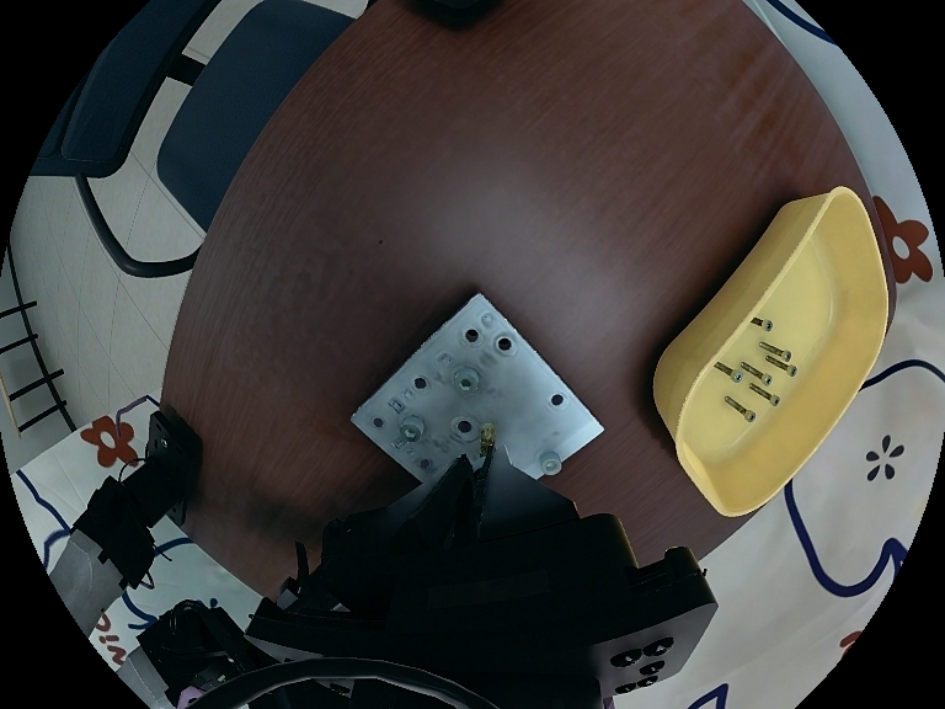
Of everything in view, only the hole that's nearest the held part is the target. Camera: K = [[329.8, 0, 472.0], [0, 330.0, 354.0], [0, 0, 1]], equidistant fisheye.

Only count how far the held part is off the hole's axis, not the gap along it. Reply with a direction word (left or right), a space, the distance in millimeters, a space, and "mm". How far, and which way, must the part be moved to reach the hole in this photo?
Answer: left 13.3 mm
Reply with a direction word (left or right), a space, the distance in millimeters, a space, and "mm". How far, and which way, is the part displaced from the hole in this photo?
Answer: right 13.3 mm
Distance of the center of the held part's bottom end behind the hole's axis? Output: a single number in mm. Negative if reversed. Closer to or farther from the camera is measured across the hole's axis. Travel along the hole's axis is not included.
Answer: -6.3
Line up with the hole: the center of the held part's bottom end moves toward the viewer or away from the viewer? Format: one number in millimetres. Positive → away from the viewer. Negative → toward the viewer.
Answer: 6.3
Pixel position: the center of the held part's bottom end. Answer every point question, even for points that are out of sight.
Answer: [488, 428]
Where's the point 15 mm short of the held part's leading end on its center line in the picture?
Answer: [487, 443]
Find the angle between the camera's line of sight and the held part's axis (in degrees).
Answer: 30
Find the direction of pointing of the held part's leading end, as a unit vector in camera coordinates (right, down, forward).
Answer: [0.05, -0.30, 0.95]
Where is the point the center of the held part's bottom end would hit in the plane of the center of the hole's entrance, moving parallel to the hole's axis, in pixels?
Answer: [488, 420]
